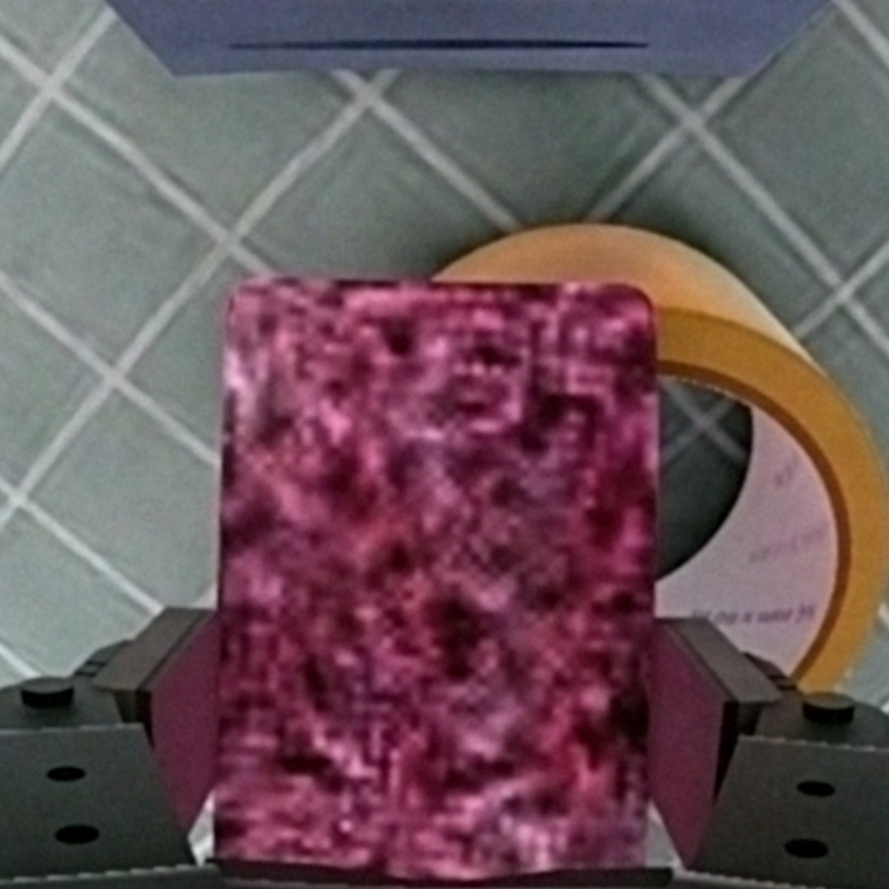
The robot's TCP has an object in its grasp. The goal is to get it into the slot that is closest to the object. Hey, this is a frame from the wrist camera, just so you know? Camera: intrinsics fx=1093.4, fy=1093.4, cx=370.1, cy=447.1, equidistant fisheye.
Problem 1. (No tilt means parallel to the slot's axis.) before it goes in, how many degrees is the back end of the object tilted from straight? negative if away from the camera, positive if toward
+10°

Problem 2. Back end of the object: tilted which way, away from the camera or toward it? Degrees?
Toward the camera, 10°

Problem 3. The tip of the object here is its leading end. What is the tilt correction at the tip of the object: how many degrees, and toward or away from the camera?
10° toward the camera

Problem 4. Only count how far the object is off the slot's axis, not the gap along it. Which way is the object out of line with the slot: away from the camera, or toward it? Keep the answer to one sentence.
It is out of line toward the camera.
